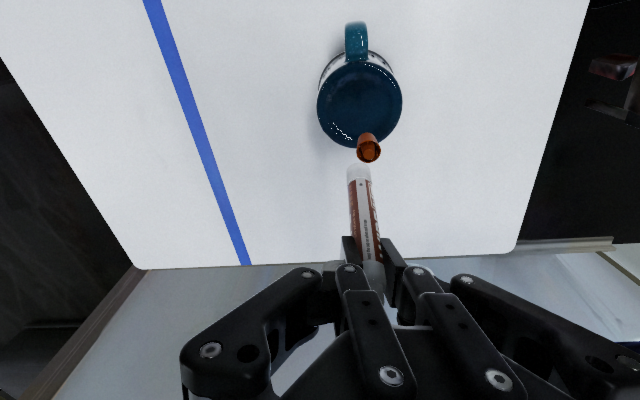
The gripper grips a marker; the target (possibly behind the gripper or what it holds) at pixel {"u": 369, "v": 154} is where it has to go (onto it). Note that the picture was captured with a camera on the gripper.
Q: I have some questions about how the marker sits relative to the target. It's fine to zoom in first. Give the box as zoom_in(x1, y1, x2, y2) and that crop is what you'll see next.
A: zoom_in(310, 110, 410, 210)
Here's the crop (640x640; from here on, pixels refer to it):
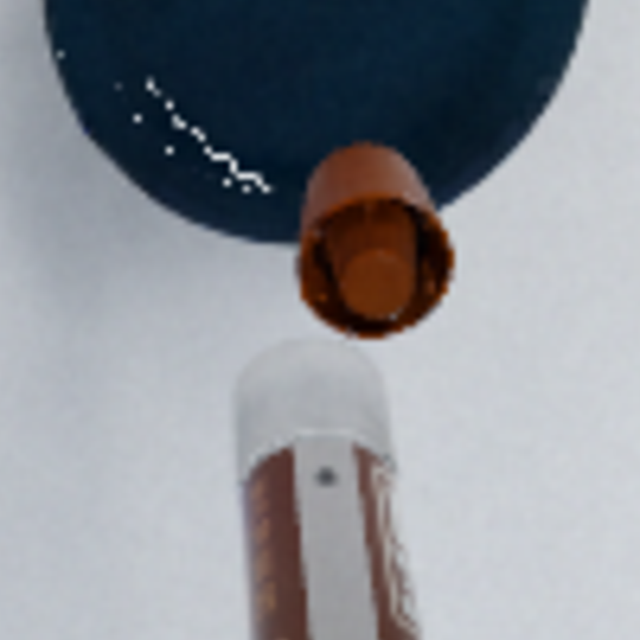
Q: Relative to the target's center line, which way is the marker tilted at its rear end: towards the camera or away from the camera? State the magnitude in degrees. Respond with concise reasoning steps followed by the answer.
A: If it were straight, the marker would be seen about 27° from end-on
It's seen about 40° from end-on
Its rear end leans 40 - 27 = 13° away from the camera, so its leading end points towards the camera
So: 13 degrees away
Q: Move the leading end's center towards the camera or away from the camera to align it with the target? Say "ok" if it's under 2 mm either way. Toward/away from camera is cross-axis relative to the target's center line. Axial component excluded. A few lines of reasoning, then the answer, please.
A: Leading end at [308, 398], target at [378, 287]
Gap along the axis ≈ 9.9 mm
Pushed straight on, it lands at [304, 360]
Its miss has a component of 61.7 px away from the camera
Scale that way ≈ 7.73 px/mm
Offset = 61.7 / 7.73 = 8.0 mm
So: Towards
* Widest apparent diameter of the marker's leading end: 156 px
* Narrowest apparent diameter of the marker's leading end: 118 px
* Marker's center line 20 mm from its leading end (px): [321, 517]
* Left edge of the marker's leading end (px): [230, 408]
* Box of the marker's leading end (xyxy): [230, 336, 386, 456]
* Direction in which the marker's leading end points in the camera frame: [0.02, -0.71, 0.70]
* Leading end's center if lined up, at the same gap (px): [384, 322]
